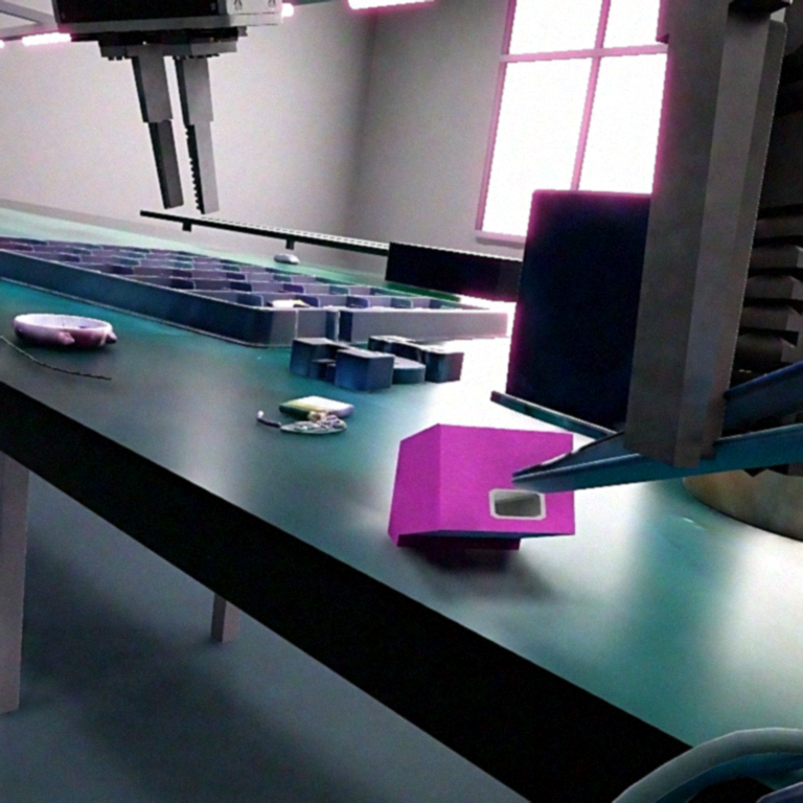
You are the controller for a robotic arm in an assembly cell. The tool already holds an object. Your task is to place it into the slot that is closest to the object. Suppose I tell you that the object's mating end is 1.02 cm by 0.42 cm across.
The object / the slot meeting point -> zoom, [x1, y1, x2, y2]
[380, 370, 600, 590]
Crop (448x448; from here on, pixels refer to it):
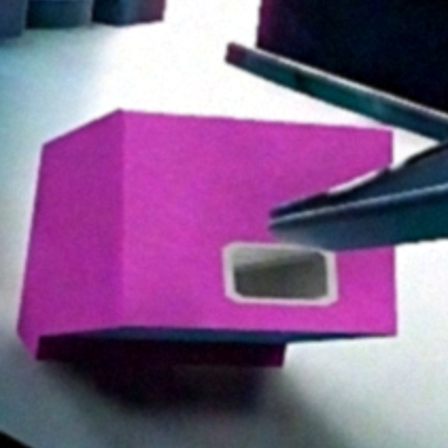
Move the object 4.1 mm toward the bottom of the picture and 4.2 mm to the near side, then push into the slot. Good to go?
No. That move goes the wrong way. Roll the object 10° counterclockwise, as seen from its tail end. Shift the object 4.1 mm toward the bottom of the picture and 4.2 mm to the far side. Then guide it straight in.
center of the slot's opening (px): [280, 273]
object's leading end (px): [297, 230]
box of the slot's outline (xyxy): [232, 246, 328, 300]
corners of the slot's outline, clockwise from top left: [232, 246], [327, 251], [328, 300], [232, 296]
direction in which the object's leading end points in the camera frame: [-0.29, 0.19, 0.94]
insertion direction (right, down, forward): [-0.30, 0.18, 0.94]
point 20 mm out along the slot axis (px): [367, 260]
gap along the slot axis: 14.7 mm
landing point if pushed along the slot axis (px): [238, 242]
